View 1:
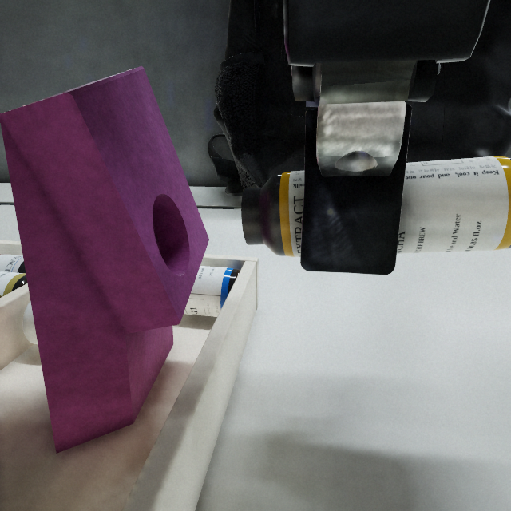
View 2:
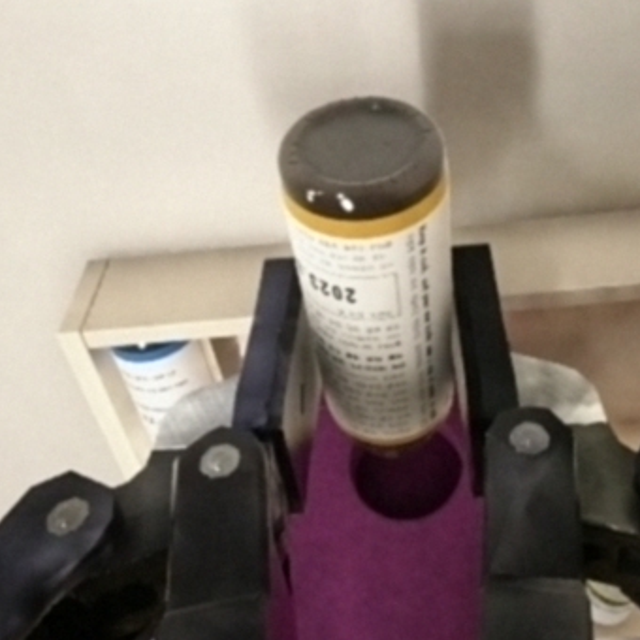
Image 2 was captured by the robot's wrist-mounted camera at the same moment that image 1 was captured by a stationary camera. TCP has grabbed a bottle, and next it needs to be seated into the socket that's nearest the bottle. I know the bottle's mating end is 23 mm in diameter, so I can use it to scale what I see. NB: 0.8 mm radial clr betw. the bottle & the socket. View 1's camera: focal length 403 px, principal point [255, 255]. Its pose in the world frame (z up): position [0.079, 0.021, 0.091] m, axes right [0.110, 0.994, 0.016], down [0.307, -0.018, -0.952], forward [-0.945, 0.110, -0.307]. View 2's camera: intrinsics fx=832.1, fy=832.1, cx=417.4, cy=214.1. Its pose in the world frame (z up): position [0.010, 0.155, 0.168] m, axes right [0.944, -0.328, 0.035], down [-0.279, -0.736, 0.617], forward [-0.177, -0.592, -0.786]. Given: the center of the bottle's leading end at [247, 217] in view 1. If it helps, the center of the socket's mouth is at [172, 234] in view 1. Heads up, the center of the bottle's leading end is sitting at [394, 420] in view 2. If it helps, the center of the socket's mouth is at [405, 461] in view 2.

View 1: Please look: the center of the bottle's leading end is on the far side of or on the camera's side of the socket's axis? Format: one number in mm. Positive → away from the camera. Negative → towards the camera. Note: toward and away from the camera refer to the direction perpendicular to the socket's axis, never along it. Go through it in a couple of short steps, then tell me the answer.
View 1: leading end at [247, 217], socket at [172, 234]
View 2: leading end at [394, 420], socket at [405, 461]
Let g be the gap along the axis, d the offset away from view 1's camera, and s the offset downward in view 1
s ≈ -0.2 mm
In view 1 it looks 21.5 mm out along the axis: 0.93 g + 0.38 d = 21.5
In view 2 it looks -0.1 mm across the axis (right is positive): -0.93 d + 0.37 s = -0.1
Solving: g = 23.1 mm, d = 0.0 mm
Answer: 0.0
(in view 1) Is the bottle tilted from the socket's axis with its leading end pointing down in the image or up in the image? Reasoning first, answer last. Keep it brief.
Leading end at [247, 217]
50 mm back along its center line: [434, 206]
If it were straight, that would be at [431, 175]
The difference has a component of 31.4 px down in the image
At about 3.84 px/mm, that's 31.4 / 3.84 = 8.2 mm
Its rear end leans asin(8.2 / 50) = 9° that way, so its leading end points up in the image
Answer: up
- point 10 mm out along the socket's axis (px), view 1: [204, 227]
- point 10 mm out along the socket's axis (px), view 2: [401, 444]
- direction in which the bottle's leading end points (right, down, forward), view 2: [0.05, 0.71, 0.70]
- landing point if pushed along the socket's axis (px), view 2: [405, 462]
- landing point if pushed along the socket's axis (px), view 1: [172, 234]
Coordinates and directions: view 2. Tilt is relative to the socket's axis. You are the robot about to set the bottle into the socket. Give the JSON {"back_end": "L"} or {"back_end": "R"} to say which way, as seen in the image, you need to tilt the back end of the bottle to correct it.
{"back_end": "L"}
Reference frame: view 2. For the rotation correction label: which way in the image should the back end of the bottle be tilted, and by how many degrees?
Left, 4°
